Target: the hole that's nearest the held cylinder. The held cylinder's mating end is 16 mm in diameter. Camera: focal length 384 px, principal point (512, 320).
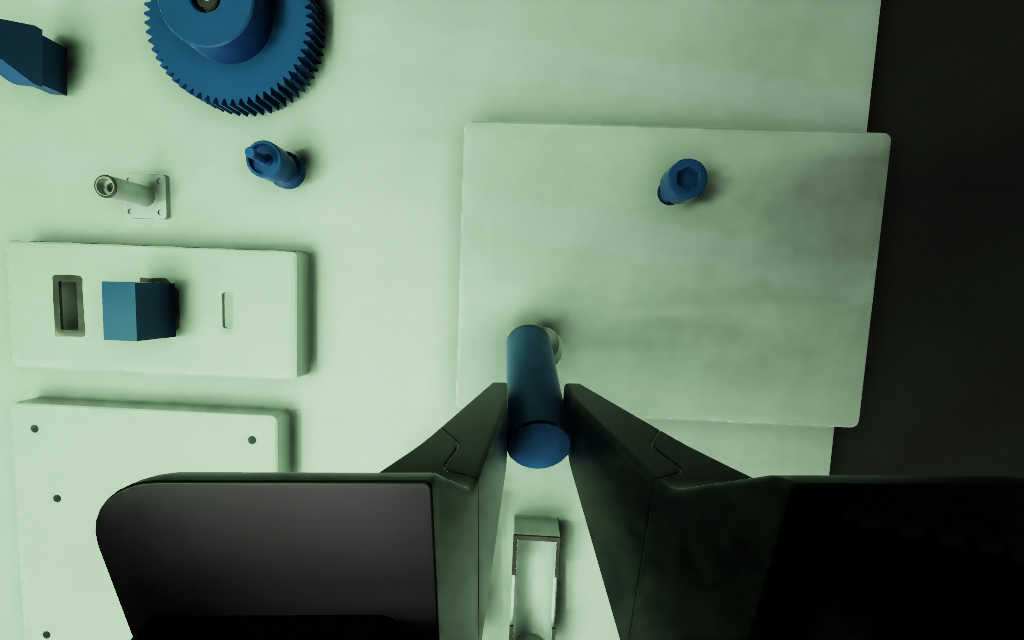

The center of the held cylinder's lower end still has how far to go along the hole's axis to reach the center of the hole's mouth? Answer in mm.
Hard to tell when looking along the axis: probably 0 to 9 mm. A side view would settle it.

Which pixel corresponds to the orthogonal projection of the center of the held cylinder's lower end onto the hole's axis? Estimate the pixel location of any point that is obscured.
(540, 350)

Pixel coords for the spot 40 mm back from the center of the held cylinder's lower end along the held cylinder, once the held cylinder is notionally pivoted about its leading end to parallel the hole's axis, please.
(530, 365)

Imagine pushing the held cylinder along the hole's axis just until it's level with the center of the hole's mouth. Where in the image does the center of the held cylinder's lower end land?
(528, 341)

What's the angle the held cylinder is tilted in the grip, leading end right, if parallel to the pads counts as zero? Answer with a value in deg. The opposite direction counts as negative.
0.1

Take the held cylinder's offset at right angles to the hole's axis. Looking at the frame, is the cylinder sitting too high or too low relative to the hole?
Too high

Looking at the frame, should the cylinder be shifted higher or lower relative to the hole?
Lower

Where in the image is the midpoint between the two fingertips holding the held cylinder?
(530, 401)

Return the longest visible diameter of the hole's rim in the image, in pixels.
45 px

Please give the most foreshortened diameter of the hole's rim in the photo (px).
45 px

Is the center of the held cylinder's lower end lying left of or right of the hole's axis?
Left

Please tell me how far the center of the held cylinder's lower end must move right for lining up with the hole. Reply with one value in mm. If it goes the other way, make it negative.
4.4

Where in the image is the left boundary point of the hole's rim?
(517, 348)

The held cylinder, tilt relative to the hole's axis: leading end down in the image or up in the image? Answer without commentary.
Up

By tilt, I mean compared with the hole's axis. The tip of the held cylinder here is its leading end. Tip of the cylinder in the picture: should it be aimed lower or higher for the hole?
lower

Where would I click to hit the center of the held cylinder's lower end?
(528, 343)

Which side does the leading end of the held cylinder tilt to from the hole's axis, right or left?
Left

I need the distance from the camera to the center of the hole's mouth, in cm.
14.4 cm

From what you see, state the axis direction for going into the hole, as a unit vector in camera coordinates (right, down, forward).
[0.03, -0.08, 1.00]

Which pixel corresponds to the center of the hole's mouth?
(540, 348)

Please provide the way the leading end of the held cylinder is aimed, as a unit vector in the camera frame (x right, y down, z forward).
[-0.02, -0.45, 0.89]
